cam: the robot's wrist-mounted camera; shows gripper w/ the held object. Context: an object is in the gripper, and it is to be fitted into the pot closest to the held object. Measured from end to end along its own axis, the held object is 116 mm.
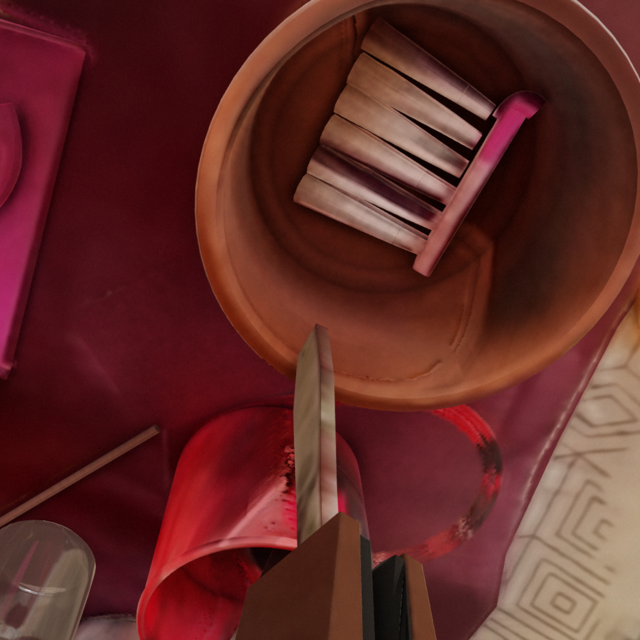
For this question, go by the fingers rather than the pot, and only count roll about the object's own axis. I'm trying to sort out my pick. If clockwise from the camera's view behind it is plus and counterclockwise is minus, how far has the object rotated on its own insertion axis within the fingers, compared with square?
-13°

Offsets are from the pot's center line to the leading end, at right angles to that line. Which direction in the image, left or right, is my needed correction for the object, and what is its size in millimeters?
Right, 38.2 mm

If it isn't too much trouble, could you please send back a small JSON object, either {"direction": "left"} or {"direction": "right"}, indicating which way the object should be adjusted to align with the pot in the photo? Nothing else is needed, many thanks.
{"direction": "right"}

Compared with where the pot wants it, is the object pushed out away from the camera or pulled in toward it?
Pushed out

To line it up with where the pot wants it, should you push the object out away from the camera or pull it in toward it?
Pull in

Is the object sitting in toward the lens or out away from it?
out
